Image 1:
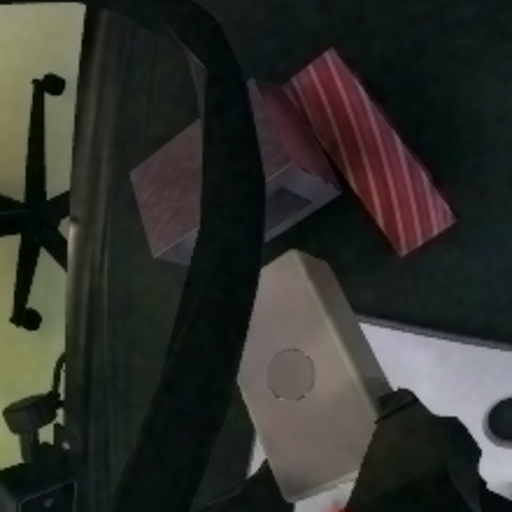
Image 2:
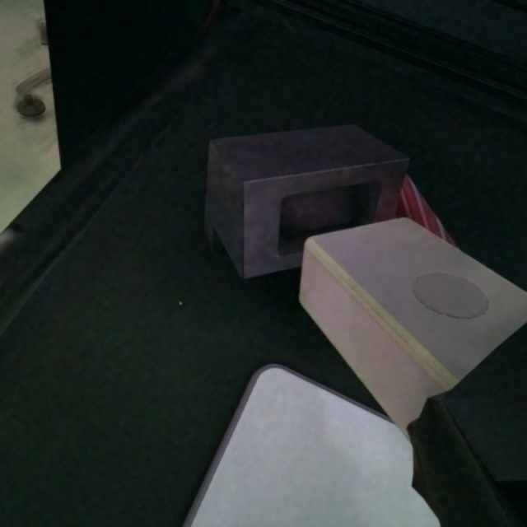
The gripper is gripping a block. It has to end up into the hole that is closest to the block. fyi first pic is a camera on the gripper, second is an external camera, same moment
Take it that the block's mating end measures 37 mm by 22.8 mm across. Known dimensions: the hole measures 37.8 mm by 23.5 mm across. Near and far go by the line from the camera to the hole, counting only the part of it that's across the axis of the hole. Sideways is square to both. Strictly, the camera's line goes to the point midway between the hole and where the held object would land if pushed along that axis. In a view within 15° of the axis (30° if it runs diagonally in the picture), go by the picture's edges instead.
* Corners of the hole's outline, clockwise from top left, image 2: x=281, y=196, x=383, y=180, x=369, y=237, x=277, y=256
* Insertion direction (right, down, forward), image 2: [-0.36, -0.57, 0.74]
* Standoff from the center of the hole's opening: 20.3 mm
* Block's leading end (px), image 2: x=351, y=256
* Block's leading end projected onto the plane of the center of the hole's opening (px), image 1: x=247, y=228
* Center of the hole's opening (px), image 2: x=329, y=218
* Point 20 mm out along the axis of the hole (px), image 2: x=361, y=250
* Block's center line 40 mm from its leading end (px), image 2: x=447, y=345
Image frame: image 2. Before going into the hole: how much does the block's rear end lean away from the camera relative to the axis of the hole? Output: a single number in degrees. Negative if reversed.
-1
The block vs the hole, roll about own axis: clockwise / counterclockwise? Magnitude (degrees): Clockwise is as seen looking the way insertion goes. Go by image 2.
Clockwise, 1°
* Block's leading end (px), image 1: x=268, y=280
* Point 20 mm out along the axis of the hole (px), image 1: x=274, y=273
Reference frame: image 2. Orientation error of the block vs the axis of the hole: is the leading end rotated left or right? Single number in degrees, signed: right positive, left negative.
-4
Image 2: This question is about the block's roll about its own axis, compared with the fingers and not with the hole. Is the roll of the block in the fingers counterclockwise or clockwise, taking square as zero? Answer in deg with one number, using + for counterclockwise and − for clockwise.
-1
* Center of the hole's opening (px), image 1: x=253, y=223
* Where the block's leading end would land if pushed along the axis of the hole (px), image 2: x=320, y=223
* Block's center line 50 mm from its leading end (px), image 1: x=326, y=417
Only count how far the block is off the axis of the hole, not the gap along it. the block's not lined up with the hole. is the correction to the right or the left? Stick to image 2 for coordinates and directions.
to the right
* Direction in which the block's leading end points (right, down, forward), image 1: [-0.35, -0.70, 0.62]
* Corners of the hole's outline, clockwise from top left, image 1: x=191, y=243, x=279, y=185, x=313, y=202, x=231, y=254
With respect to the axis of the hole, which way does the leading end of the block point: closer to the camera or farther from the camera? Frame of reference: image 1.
Farther
